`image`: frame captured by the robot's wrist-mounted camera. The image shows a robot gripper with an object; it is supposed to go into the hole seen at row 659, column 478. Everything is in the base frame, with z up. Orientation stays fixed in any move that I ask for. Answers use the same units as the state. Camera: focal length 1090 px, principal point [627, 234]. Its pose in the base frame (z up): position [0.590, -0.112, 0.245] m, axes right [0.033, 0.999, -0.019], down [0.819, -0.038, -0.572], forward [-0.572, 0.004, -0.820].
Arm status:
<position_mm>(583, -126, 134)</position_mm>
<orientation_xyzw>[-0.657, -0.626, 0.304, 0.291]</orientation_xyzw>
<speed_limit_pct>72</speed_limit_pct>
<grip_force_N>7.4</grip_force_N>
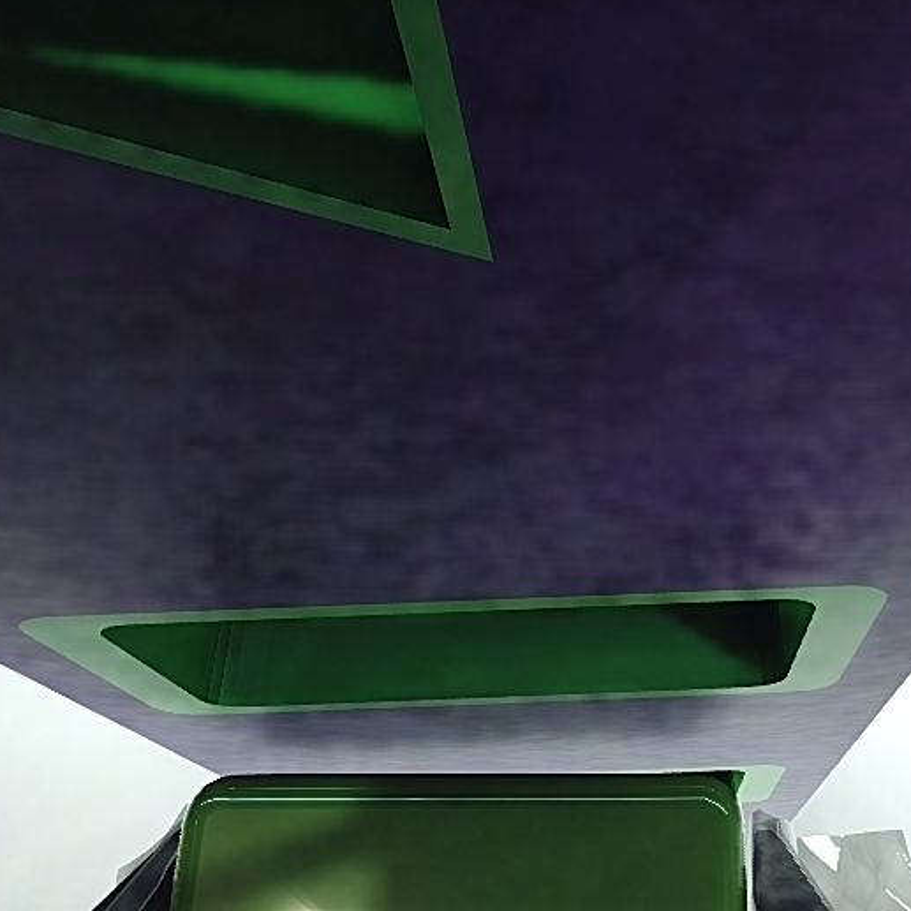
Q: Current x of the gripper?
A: 583
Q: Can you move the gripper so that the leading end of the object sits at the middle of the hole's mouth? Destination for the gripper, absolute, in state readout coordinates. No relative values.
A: (579, -123, 157)
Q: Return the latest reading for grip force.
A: 7.4 N
